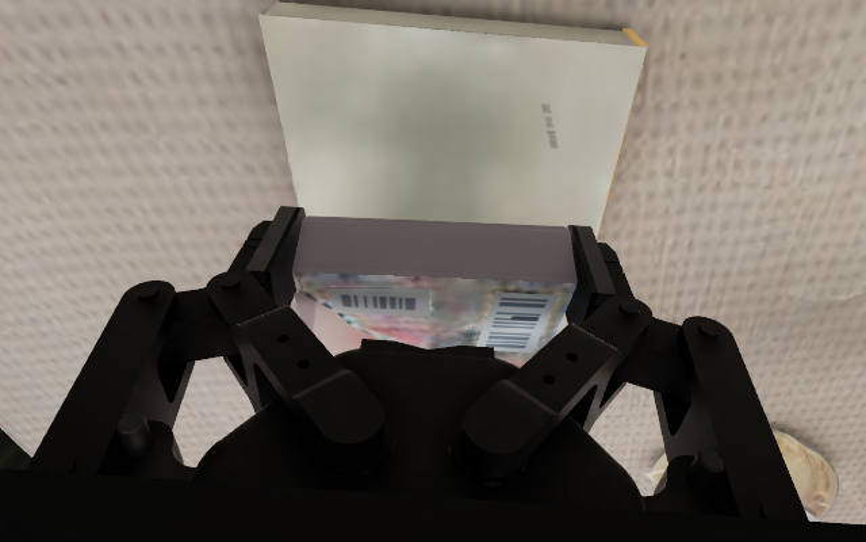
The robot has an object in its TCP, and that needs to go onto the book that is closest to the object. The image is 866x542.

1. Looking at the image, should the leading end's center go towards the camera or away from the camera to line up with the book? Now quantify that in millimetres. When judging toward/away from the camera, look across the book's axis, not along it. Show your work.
Leading end at (422, 314), book at (446, 253)
Gap along the axis ≈ 48.7 mm
Pushed straight on, it lands at (424, 243)
Its miss has a component of 10.0 px towards the camera
Scale that way ≈ 1.67 px/mm
Offset = 10.0 / 1.67 = 6.0 mm
=> 6.0 mm away

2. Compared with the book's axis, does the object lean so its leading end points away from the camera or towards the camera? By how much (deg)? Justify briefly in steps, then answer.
Leading end at (422, 314)
10 mm back along its center line: (421, 336)
If it were straight, that would be at (422, 331)
The difference has a component of 5.1 px away from the camera
At about 1.79 px/mm, that's 5.1 / 1.79 = 2.8 mm
Its back end leans asin(2.8 / 10) = 16° that way, so its leading end points towards the camera
=> 16 deg towards

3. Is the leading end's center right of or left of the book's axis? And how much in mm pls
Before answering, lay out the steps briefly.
Leading end at (422, 314), book at (446, 253)
Gap along the axis ≈ 48.7 mm
Pushed straight on, it lands at (424, 243)
Its miss has a component of 22.1 px left
Scale that way ≈ 2.08 px/mm
Offset = 22.1 / 2.08 = 10.6 mm
=> 10.6 mm left

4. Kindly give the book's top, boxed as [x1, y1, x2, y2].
[259, 16, 654, 393]

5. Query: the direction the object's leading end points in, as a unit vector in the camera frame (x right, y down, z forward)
[0.03, -0.83, 0.56]
